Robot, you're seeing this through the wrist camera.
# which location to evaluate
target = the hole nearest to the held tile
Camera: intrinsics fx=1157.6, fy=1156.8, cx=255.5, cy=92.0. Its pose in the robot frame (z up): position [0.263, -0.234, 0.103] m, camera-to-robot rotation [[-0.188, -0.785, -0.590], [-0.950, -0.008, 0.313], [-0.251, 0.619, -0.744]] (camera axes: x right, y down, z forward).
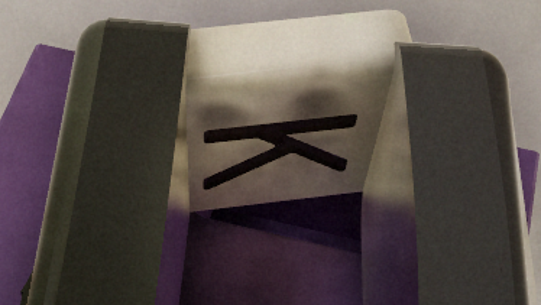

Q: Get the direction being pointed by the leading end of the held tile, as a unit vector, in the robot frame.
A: [-0.91, 0.30, -0.28]

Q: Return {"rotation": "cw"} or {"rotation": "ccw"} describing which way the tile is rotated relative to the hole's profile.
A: {"rotation": "ccw"}

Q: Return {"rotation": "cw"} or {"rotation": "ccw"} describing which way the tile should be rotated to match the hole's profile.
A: {"rotation": "cw"}

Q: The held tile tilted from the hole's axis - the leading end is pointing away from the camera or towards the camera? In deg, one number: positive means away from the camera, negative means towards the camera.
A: +3

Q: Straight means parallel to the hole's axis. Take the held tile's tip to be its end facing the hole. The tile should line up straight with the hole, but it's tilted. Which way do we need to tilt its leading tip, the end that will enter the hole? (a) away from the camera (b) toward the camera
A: b

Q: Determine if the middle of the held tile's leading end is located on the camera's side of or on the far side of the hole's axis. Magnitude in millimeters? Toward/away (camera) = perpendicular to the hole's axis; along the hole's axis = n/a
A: 0 mm

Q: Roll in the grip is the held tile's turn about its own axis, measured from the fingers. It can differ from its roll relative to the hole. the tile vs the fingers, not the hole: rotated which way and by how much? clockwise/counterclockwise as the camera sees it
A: counterclockwise, 12°

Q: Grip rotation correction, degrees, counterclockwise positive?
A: -12°

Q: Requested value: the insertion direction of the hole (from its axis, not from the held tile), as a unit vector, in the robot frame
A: [-0.94, 0.27, -0.22]

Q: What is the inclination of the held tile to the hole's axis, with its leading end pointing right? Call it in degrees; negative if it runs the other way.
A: -1

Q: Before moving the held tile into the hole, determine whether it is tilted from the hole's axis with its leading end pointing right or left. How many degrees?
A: 1° left

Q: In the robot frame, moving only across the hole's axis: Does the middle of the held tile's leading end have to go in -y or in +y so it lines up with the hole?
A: -y

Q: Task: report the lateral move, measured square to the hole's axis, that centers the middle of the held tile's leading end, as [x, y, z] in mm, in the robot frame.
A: [-1.3, -5.2, -0.8]

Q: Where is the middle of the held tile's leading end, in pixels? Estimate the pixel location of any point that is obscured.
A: [265, 181]

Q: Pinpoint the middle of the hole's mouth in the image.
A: [328, 204]

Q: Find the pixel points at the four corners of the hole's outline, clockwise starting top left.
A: [212, 139], [466, 195], [453, 275], [187, 213]

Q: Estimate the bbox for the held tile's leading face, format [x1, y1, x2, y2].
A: [145, 144, 385, 221]

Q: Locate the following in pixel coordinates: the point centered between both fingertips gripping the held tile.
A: [277, 117]

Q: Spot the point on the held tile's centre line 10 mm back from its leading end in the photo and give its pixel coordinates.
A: [271, 117]

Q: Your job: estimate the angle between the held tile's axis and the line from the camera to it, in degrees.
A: 29

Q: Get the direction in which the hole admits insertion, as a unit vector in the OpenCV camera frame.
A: [-0.02, 0.60, 0.80]

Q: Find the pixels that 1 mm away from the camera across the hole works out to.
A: 10.3

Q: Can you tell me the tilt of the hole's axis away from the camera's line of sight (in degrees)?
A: 31

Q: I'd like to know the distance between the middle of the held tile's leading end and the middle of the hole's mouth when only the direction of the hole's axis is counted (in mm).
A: 2

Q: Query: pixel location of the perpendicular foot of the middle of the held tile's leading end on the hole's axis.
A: [330, 189]

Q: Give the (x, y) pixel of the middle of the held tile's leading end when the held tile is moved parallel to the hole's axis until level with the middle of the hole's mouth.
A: [264, 197]
